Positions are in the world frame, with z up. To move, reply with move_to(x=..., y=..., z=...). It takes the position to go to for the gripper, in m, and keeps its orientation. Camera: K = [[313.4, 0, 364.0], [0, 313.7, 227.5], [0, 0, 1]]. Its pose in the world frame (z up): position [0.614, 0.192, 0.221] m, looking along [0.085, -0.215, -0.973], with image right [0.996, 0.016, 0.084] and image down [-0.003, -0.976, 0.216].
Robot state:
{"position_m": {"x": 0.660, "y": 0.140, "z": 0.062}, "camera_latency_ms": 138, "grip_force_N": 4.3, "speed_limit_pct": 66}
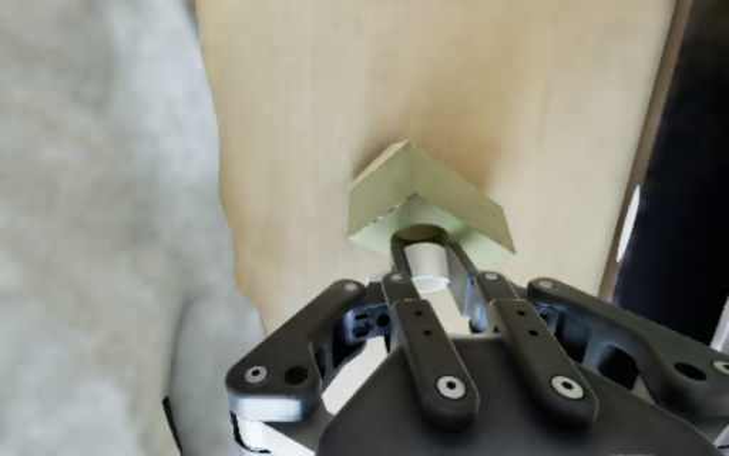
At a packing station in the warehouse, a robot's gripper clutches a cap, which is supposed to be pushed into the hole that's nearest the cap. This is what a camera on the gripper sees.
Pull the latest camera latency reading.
138 ms
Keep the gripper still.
move_to(x=0.660, y=0.140, z=0.062)
